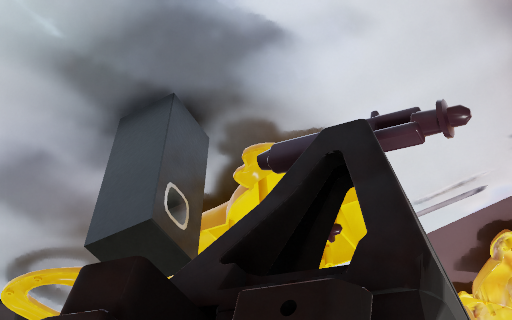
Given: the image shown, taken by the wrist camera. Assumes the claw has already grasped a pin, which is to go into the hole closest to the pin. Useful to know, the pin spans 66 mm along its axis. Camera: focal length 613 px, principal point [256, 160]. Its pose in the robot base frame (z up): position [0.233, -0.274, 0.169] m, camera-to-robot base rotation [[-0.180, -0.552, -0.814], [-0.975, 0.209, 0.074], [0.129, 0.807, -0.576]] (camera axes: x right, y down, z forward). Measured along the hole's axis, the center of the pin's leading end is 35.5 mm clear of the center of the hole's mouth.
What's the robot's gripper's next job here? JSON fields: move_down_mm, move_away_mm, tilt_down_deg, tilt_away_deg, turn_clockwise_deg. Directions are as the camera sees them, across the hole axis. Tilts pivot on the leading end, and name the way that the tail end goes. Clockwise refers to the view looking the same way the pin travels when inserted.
{"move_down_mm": 2.5, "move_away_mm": 3.5, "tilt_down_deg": -8, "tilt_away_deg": 11, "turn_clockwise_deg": 0}
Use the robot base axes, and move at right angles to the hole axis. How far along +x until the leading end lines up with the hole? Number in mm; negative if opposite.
-4
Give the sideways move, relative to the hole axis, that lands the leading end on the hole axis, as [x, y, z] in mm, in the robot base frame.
[-4.1, -1.3, -0.1]
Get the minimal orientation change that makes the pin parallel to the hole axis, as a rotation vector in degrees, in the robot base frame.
[13, 4, -4]
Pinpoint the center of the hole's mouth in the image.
[177, 205]
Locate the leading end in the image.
[261, 162]
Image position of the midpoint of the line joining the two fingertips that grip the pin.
[349, 133]
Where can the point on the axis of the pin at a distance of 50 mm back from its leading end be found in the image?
[412, 126]
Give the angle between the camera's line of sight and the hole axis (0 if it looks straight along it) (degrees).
63 degrees
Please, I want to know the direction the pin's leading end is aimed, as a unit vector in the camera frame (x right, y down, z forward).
[-0.85, 0.20, 0.49]
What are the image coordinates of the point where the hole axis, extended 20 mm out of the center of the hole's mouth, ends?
[226, 185]
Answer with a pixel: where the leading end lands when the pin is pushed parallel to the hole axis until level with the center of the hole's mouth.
[169, 200]
